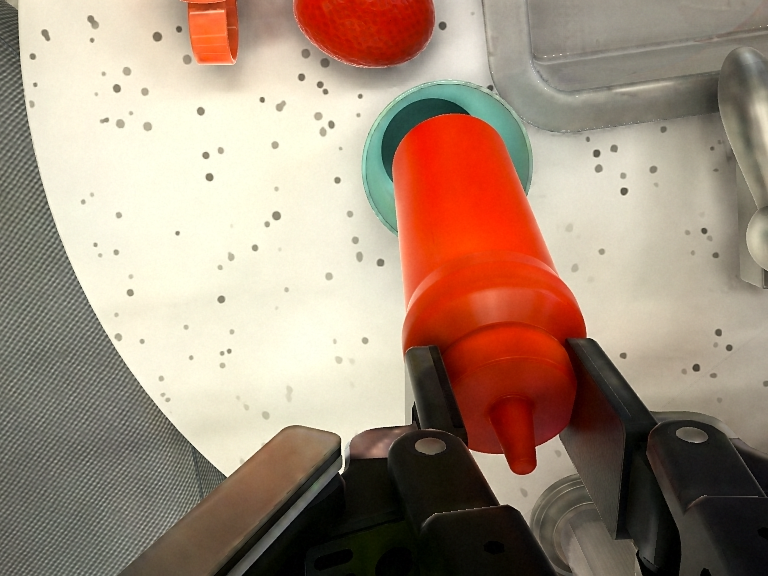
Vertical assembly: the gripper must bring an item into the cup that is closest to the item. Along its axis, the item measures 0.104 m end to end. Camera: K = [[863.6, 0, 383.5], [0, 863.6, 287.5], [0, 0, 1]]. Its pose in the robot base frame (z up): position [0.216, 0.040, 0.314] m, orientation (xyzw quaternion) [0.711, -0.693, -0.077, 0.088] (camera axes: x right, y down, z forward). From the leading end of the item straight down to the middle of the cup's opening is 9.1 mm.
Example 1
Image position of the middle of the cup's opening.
(447, 168)
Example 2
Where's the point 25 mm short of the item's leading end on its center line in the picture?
(462, 215)
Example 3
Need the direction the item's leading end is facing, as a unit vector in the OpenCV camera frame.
[-0.07, -0.63, 0.78]
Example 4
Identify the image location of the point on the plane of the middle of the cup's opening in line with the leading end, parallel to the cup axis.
(446, 160)
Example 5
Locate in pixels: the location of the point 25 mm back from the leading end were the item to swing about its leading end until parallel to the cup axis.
(458, 172)
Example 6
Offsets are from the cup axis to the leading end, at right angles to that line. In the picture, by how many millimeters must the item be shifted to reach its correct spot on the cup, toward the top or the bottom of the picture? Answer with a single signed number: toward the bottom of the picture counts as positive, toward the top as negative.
+2.2 mm
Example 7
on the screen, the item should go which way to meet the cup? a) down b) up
a
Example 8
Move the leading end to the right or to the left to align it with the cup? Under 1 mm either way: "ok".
ok
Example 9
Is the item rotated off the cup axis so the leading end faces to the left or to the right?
Left
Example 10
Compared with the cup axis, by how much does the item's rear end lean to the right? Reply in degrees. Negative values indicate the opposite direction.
3
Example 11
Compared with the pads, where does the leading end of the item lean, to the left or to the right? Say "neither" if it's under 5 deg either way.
neither
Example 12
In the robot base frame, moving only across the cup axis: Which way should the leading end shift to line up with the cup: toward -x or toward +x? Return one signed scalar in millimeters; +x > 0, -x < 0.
-2.1
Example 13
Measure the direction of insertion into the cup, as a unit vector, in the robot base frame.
[0.00, 0.00, -1.00]
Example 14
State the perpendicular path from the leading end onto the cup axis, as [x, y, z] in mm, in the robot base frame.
[-2.1, -0.3, 0.0]
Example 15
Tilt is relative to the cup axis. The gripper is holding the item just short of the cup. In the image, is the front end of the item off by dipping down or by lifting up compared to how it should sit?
up
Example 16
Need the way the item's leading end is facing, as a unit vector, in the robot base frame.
[0.43, 0.07, -0.90]
